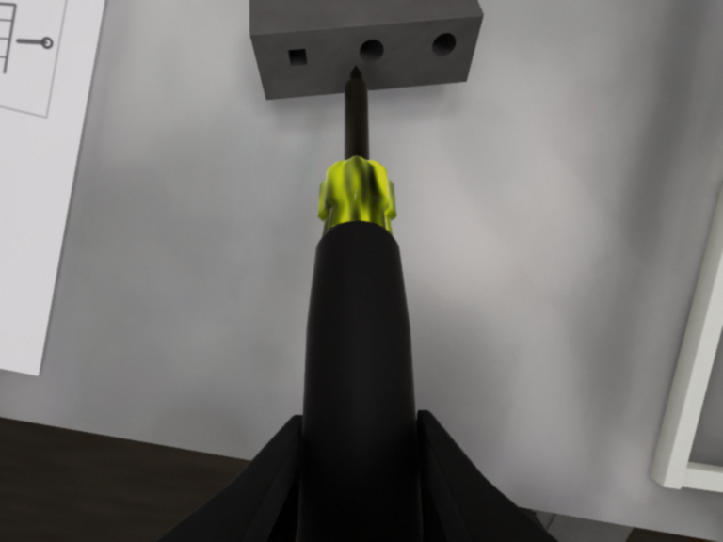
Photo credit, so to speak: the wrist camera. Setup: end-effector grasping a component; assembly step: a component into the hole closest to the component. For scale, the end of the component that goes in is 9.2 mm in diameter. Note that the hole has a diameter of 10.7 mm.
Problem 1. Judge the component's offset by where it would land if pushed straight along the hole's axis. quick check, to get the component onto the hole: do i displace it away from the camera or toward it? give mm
away from the camera, 3.2 mm
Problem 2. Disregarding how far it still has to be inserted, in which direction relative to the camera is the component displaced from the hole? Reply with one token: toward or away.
toward
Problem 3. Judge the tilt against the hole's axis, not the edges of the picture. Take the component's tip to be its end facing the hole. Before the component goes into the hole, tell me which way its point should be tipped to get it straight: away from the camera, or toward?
Toward
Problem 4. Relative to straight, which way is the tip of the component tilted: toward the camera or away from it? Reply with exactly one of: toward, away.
away
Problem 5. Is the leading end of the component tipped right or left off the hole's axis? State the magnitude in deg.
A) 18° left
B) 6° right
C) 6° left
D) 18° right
B
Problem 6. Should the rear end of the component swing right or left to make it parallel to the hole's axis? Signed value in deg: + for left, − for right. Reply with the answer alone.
-6
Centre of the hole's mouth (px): [371, 51]
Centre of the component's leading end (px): [355, 64]
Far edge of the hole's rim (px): [373, 61]
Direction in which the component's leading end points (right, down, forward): [-0.01, -0.87, 0.49]
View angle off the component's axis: 34°
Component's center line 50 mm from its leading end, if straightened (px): [372, 155]
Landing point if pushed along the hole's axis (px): [352, 48]
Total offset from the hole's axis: 8.3 mm
